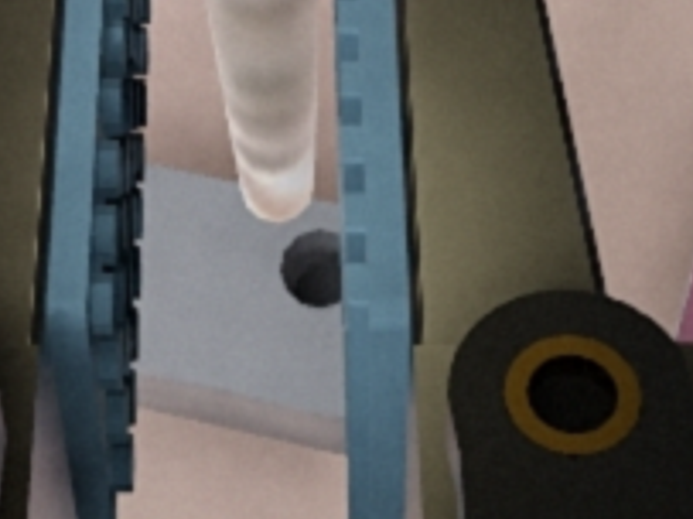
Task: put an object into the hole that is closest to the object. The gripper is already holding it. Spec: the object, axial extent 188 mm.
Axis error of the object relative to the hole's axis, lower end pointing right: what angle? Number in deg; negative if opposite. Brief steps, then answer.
Lower end at (277, 186)
50 mm back along its center line: (267, 67)
If it were straight, that would be at (231, 61)
The difference has a component of 35.7 px right
At about 9.91 px/mm, that's 35.7 / 9.91 = 3.6 mm
Its top leans asin(3.6 / 50) = 4° that way, so its lower end points left
Answer: -4
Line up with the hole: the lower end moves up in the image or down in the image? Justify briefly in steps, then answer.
Lower end at (277, 186), hole at (319, 268)
Gap along the axis ≈ 34.3 mm
Pushed straight in, it lands at (301, 252)
Its miss has a component of 16.3 px up in the image
Scale that way ≈ 7.61 px/mm
Offset = 16.3 / 7.61 = 2.1 mm
Answer: Down
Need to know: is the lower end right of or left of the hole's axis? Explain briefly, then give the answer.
Lower end at (277, 186), hole at (319, 268)
Gap along the axis ≈ 34.3 mm
Pushed straight in, it lands at (301, 252)
Its miss has a component of 18.4 px left
Scale that way ≈ 7.66 px/mm
Offset = 18.4 / 7.66 = 2.4 mm
Answer: Left
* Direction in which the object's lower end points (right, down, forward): [0.04, 0.38, 0.92]
